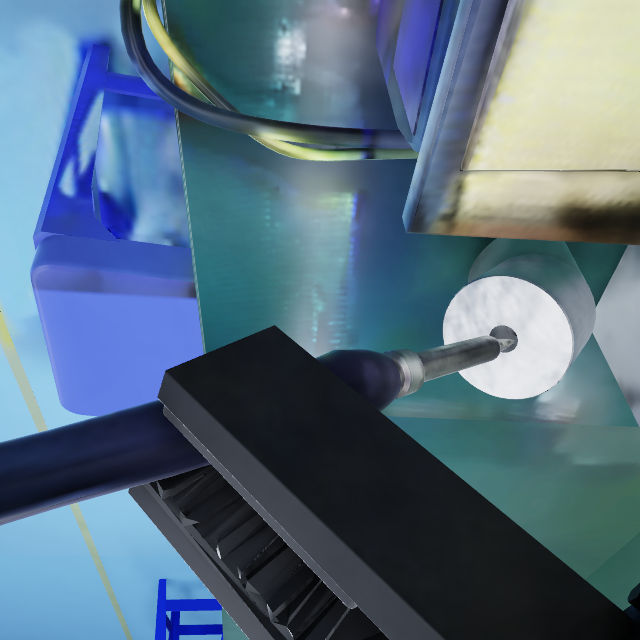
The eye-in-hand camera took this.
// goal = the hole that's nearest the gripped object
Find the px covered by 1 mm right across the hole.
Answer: 2.9
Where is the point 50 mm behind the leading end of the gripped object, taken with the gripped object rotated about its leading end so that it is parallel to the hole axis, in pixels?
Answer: (457, 397)
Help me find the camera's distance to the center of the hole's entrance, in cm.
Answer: 20.5 cm
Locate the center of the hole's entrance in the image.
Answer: (503, 339)
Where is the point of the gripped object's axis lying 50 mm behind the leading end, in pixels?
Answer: (426, 365)
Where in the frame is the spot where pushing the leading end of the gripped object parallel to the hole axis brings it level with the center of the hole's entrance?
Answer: (515, 339)
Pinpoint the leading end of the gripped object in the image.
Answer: (513, 341)
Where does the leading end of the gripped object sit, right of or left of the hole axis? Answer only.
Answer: right
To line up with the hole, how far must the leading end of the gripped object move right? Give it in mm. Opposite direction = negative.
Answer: -4.0
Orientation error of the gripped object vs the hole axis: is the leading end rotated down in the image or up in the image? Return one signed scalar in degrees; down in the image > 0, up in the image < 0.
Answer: 7
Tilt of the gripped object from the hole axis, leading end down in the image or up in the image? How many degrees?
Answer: down, 7°
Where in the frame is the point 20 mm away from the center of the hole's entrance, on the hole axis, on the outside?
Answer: (483, 358)
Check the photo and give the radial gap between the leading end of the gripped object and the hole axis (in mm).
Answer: 4.1 mm
